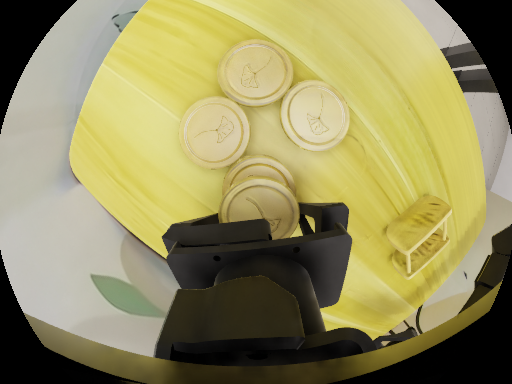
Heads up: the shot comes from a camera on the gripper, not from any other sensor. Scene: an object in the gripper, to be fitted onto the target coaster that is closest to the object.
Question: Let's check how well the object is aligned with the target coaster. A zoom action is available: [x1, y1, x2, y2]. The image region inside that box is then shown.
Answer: [180, 120, 350, 290]
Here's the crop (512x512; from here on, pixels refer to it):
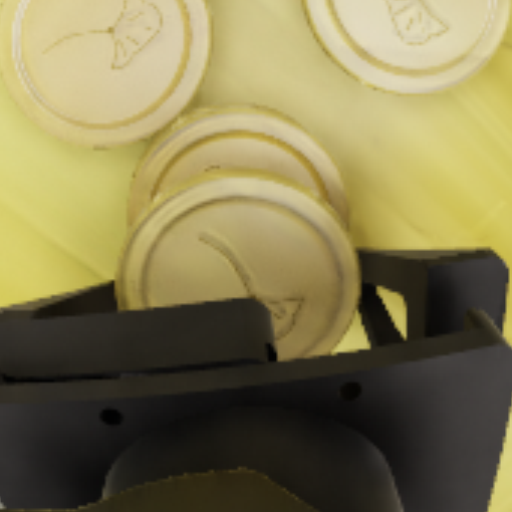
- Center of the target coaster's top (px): x=238, y=223
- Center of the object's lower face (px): x=238, y=282
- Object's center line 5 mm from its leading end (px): x=238, y=289
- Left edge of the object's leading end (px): x=120, y=283
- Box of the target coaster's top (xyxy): [125, 110, 350, 322]
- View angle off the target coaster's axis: 20 degrees
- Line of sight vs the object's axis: 27 degrees
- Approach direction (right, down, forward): [0.01, -0.33, 0.94]
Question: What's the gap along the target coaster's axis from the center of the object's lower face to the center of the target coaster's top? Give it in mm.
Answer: Hard to tell from this far: about 5 to 25 mm. A closer look would help.
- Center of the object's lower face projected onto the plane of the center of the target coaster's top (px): x=238, y=264
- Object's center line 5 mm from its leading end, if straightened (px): x=238, y=288
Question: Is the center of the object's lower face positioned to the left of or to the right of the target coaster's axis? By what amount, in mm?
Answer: 0 mm
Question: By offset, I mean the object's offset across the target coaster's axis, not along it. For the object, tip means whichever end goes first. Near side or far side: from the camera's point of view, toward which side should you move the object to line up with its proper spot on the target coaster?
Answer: Near side
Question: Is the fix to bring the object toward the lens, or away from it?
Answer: Toward the lens, 15 mm.
